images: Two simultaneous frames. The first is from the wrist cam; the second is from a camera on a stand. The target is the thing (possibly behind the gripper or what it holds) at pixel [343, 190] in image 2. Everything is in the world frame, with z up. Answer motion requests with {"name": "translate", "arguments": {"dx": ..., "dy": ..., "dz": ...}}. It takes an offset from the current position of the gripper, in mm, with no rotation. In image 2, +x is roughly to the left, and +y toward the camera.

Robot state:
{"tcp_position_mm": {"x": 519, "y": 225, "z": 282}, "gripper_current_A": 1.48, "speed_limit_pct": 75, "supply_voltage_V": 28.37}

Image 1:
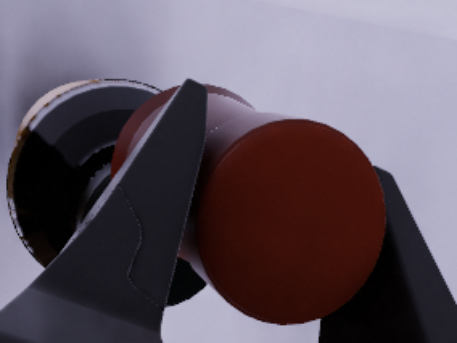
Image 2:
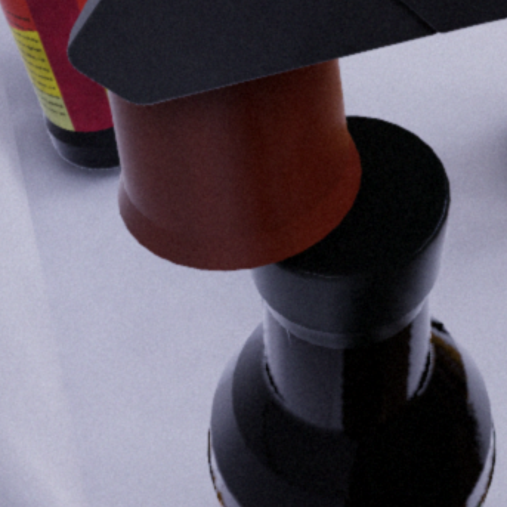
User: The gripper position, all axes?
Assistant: {"x": 519, "y": 225, "z": 282}

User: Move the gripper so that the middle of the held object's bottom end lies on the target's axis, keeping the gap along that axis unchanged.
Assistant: {"name": "translate", "arguments": {"dx": -16, "dy": 2, "dz": 0}}

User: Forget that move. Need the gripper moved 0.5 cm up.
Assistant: {"name": "translate", "arguments": {"dx": 0, "dy": 0, "dz": 5}}
